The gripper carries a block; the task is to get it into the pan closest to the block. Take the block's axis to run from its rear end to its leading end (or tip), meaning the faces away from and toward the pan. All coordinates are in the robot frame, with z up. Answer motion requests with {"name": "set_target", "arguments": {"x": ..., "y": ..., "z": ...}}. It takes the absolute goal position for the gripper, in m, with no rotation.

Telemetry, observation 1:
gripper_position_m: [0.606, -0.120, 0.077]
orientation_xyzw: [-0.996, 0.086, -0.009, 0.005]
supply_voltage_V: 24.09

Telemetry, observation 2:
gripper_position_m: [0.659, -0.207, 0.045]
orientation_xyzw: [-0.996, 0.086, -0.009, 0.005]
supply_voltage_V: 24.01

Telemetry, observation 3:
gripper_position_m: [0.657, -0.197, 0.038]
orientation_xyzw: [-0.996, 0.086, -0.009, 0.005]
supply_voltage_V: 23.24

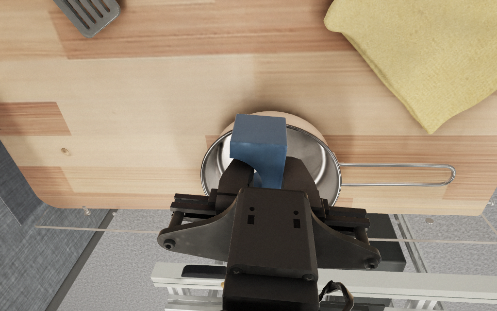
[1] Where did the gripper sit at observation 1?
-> [0.606, -0.120, 0.077]

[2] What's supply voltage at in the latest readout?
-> 23.24 V

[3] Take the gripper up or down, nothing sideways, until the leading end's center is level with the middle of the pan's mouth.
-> {"name": "set_target", "arguments": {"x": 0.657, "y": -0.197, "z": 0.036}}

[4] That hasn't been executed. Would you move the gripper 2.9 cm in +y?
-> {"name": "set_target", "arguments": {"x": 0.657, "y": -0.168, "z": 0.038}}
